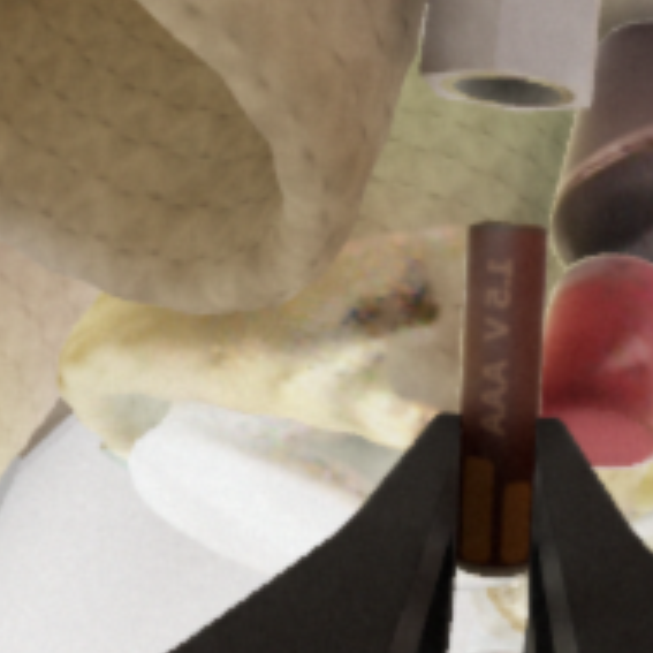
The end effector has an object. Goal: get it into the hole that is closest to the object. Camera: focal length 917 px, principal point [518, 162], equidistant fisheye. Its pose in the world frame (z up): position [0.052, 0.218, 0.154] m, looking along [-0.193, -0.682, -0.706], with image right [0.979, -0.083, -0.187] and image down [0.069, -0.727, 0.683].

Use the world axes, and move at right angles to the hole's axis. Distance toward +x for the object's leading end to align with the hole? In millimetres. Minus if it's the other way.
-3
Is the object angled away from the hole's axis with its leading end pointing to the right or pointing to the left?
Left
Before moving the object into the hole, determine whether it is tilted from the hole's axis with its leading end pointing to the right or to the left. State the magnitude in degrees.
Left, 3°
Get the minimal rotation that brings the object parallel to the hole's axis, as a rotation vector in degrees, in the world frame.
[-2, -2, -2]
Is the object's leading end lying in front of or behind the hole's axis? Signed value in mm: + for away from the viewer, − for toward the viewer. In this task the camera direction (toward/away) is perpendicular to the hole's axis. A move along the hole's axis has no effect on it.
-7
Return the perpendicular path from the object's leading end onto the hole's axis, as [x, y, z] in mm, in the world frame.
[-3.1, -4.9, -3.7]
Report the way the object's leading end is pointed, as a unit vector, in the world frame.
[-0.05, 0.63, -0.78]
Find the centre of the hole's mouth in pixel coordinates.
[507, 91]
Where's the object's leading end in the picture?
[507, 225]
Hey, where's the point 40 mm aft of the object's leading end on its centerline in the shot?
[493, 541]
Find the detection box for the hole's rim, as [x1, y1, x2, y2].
[453, 77, 562, 104]
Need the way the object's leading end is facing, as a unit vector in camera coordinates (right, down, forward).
[0.04, -0.99, 0.13]
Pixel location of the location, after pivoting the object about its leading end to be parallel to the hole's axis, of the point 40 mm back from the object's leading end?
[475, 541]
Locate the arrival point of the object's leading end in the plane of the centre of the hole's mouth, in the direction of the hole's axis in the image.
[522, 81]
